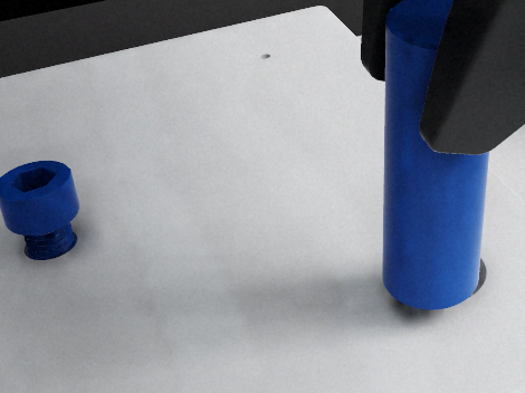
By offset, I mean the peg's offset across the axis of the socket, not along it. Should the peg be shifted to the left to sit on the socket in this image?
No

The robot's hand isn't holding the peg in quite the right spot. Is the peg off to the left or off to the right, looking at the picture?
It's off to the left.

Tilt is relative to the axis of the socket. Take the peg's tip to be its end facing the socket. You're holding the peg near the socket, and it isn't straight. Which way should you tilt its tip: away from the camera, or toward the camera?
toward

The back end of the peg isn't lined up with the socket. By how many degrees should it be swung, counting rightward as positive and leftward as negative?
-4°

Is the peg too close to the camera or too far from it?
Too close

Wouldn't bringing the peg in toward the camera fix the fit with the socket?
No
